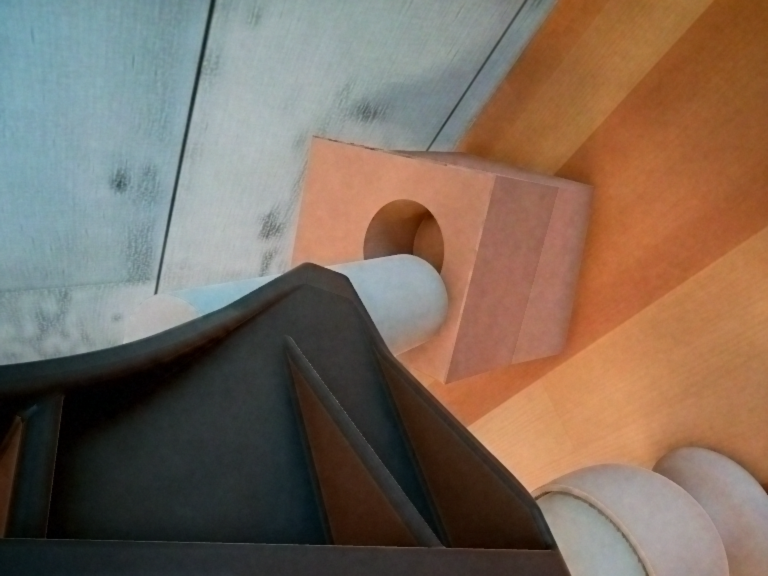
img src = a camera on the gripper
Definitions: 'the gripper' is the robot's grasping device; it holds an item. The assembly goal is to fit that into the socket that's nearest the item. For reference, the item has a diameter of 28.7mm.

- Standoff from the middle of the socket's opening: 2.8 mm
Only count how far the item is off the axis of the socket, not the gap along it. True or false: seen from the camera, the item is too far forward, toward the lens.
True
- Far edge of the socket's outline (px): [363, 254]
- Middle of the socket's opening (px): [401, 251]
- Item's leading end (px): [406, 300]
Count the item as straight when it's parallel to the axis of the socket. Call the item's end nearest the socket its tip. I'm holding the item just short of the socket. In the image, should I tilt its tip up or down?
Down
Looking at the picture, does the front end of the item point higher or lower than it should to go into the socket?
higher
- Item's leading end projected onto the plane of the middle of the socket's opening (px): [411, 299]
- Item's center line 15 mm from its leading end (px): [381, 307]
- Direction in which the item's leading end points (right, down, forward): [0.51, -0.13, 0.85]
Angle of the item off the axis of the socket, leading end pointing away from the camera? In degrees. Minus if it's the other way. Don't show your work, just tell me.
10
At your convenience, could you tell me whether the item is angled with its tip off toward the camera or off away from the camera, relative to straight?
Away
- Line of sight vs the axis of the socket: 39°
